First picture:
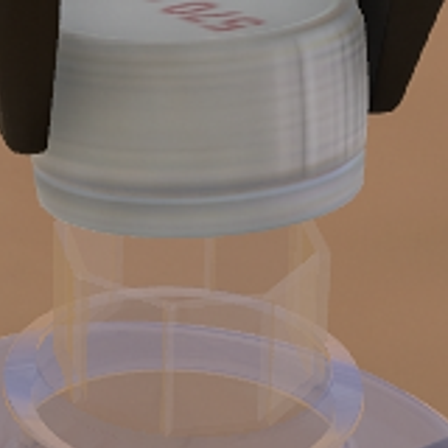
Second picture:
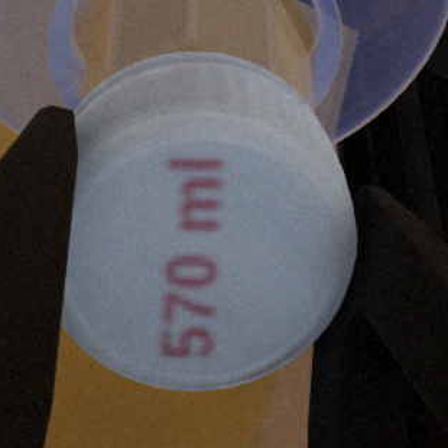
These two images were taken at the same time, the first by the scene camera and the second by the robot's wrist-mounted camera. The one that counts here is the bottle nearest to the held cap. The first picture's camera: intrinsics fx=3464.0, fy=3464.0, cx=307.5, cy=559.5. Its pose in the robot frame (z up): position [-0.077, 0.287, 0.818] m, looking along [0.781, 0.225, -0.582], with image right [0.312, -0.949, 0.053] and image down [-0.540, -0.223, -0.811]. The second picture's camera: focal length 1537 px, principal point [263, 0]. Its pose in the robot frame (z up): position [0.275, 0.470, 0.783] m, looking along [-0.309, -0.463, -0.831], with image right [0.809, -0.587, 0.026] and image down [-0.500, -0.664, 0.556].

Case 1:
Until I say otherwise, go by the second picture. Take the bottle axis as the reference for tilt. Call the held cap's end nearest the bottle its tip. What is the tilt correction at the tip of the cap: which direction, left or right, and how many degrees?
Right, 3°

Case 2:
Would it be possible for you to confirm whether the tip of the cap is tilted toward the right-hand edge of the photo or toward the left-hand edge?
It is tilted toward the left-hand edge.

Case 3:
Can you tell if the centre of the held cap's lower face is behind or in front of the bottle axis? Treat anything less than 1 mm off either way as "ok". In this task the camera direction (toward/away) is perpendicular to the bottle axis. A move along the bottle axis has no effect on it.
Behind

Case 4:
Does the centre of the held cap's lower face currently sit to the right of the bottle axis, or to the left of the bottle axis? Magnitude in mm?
0 mm

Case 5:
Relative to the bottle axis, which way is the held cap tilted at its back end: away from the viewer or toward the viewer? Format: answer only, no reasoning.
Toward

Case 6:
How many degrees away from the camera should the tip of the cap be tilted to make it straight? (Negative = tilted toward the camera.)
-14°

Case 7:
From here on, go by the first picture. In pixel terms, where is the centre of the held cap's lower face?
[201, 191]

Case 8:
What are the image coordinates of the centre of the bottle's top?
[191, 237]

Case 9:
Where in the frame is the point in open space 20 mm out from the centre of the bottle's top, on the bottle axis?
[198, 56]

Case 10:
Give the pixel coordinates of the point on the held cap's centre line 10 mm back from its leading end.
[195, 91]

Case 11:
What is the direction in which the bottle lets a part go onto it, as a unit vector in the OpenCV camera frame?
[-0.05, 0.81, 0.58]

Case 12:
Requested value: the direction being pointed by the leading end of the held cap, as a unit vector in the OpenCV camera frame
[0.04, 0.92, 0.38]

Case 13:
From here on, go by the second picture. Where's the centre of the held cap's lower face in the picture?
[192, 180]

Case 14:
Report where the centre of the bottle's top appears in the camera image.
[195, 133]

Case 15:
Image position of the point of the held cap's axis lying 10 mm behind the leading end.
[196, 222]

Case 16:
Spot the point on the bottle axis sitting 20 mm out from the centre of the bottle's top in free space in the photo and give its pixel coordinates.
[193, 252]

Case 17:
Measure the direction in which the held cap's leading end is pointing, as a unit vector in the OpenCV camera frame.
[-0.08, -0.34, 0.94]

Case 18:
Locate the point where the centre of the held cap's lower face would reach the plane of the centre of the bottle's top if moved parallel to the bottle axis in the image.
[192, 145]

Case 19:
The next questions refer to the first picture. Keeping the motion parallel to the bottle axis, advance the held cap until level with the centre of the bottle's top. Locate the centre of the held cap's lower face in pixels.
[198, 246]

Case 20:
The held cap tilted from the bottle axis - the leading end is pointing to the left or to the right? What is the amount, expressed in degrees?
5 degrees right

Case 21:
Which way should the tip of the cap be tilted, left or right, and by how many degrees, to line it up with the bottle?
Left, 5 degrees
